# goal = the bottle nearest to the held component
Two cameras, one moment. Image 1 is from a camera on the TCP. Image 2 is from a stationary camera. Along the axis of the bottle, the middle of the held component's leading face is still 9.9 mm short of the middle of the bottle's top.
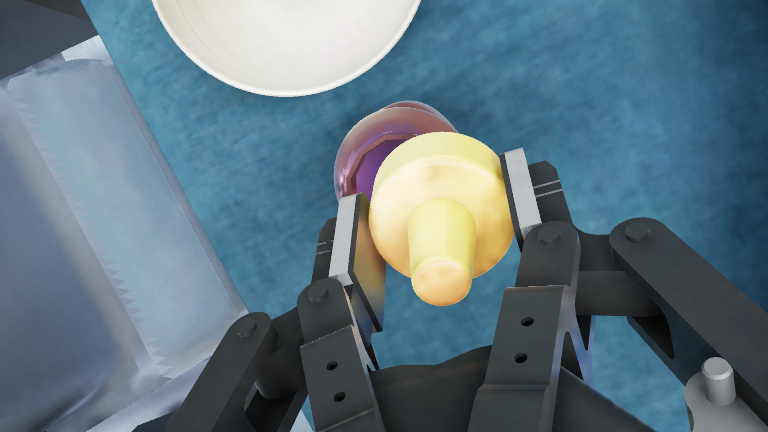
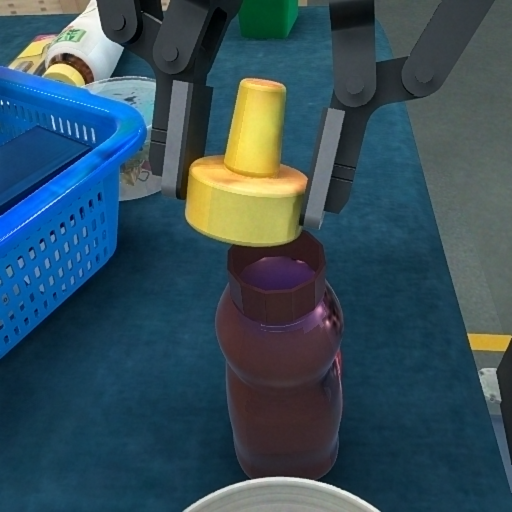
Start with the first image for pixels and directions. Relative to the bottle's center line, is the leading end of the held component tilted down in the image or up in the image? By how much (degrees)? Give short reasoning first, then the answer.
Leading end at [442, 193]
30 mm back along its center line: [441, 245]
If it were straight, that would be at [441, 203]
The difference has a component of 44.0 px down in the image
At about 3.81 px/mm, that's 44.0 / 3.81 = 11.5 mm
Its back end leans asin(11.5 / 30) = 23° that way, so its leading end points up in the image
So: up, 23°
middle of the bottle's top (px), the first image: [401, 190]
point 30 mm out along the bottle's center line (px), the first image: [394, 198]
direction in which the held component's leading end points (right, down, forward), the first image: [0.07, -0.49, 0.87]
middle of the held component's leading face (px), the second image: [243, 224]
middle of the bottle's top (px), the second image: [275, 256]
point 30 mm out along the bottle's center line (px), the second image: [272, 188]
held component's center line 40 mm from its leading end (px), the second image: [260, 107]
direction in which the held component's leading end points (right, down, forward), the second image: [-0.14, 0.90, 0.41]
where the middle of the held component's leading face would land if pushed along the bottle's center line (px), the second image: [245, 244]
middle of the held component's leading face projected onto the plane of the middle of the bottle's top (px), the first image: [442, 190]
